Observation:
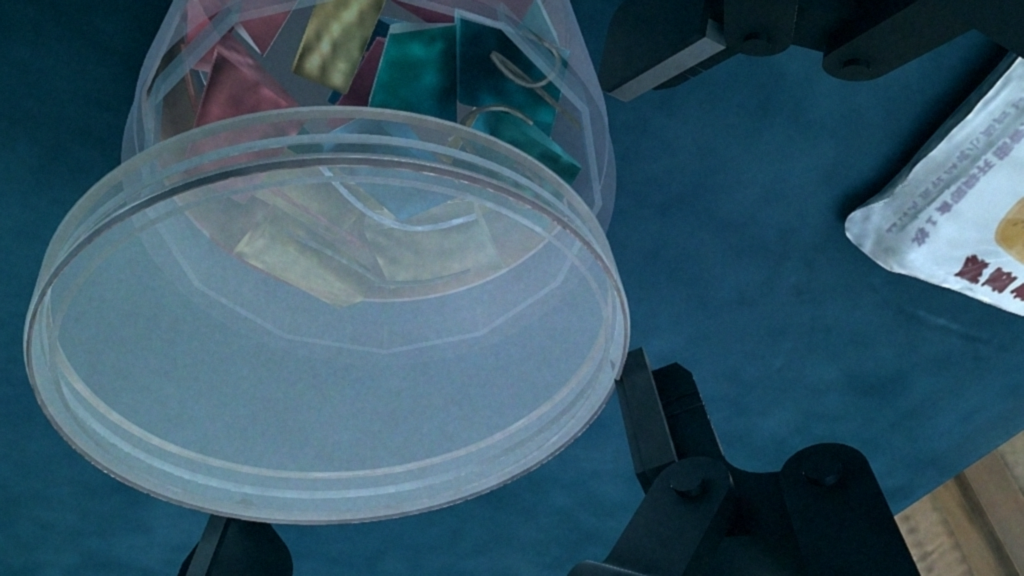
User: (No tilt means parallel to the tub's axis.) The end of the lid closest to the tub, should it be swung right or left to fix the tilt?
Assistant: It should be swung right.
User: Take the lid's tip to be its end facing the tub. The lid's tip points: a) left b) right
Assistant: a
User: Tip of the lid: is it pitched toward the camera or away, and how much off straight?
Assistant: Toward, 3°
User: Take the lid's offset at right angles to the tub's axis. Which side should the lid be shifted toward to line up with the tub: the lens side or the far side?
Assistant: the lens side
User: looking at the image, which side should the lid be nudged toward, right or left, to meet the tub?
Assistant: right
